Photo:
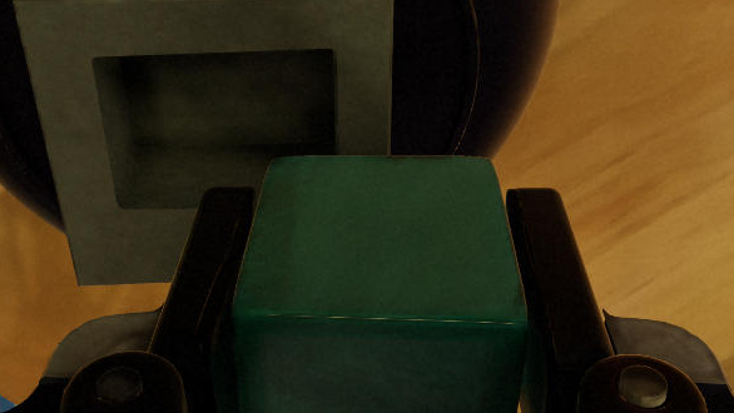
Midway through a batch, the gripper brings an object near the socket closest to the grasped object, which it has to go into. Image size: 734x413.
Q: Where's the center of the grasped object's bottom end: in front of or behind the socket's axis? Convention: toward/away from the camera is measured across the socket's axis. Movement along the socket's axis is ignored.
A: behind
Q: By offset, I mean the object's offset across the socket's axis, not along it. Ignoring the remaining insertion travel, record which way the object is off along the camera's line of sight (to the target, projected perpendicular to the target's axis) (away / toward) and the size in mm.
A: Away, 1.3 mm
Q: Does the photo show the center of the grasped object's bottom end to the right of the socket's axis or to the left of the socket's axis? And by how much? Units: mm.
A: right, 25.0 mm
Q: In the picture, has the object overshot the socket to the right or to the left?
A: It has overshot to the right.
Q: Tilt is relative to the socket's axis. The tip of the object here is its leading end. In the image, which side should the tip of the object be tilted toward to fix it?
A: Left
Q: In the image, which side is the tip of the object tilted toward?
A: Right
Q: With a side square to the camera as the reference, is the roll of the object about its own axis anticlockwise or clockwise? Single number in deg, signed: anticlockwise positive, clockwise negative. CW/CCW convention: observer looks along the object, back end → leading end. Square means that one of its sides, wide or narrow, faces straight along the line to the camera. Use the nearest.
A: 1
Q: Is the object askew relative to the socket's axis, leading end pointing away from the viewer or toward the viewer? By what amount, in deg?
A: 0°
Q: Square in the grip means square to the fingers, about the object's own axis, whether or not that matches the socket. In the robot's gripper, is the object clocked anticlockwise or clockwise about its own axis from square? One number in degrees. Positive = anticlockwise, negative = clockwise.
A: -1
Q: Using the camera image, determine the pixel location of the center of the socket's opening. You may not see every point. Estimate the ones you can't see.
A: [222, 134]
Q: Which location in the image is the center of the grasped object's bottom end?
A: [382, 221]
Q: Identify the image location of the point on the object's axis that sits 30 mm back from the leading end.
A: [377, 371]
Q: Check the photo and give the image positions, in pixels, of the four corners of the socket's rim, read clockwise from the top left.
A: [89, 56], [338, 48], [340, 203], [118, 211]
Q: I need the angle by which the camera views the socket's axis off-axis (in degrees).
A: 33°
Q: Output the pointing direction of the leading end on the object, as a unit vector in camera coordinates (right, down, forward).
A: [0.05, -0.56, 0.83]
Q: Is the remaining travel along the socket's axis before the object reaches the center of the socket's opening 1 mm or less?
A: no
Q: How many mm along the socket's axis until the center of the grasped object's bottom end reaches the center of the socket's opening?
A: 23.3 mm
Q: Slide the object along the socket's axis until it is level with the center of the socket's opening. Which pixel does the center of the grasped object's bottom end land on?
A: [370, 138]
